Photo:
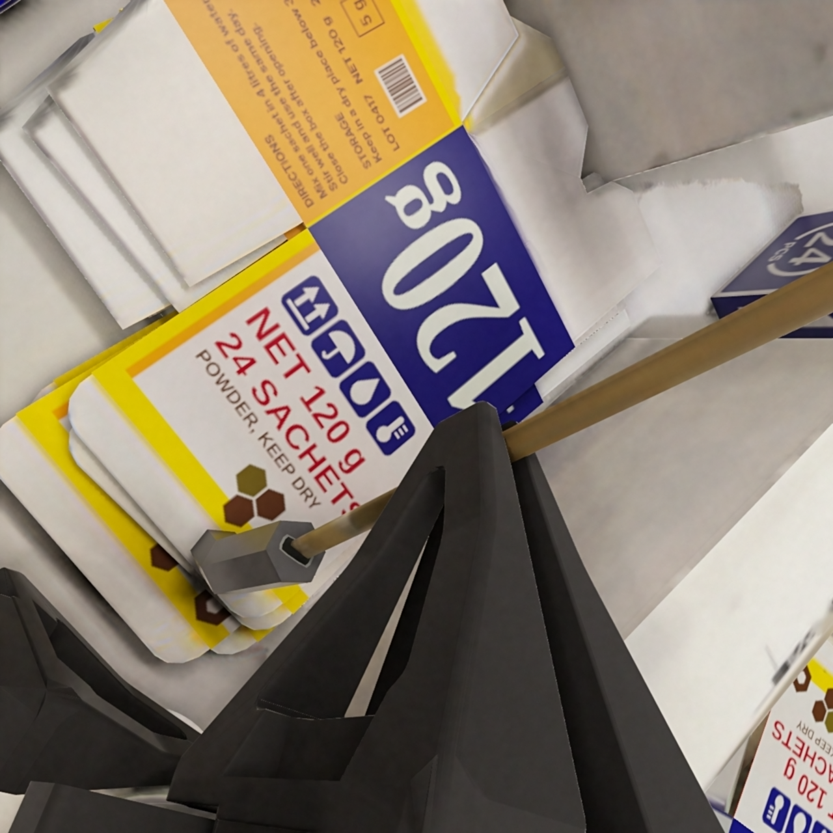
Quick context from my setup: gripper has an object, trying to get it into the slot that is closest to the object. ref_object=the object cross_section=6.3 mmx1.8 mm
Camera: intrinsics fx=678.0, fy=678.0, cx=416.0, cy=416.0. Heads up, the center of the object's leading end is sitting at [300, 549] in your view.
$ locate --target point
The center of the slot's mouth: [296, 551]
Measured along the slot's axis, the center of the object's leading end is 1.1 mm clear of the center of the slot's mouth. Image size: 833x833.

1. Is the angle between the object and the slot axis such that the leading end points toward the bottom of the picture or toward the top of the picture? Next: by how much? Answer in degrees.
down, 7°
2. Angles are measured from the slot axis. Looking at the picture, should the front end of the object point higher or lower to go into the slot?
higher
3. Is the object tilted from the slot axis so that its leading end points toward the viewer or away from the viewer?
toward
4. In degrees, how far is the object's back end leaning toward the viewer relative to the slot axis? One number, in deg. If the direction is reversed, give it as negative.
-2
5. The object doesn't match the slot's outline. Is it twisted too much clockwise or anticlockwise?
clockwise
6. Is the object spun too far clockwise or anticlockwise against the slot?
clockwise
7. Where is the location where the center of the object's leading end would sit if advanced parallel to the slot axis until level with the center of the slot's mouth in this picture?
[298, 550]
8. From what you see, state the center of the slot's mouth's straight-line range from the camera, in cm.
17.9 cm
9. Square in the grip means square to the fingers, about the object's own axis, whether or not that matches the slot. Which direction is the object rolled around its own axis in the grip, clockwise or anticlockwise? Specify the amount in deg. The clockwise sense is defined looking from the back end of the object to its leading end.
clockwise, 14°
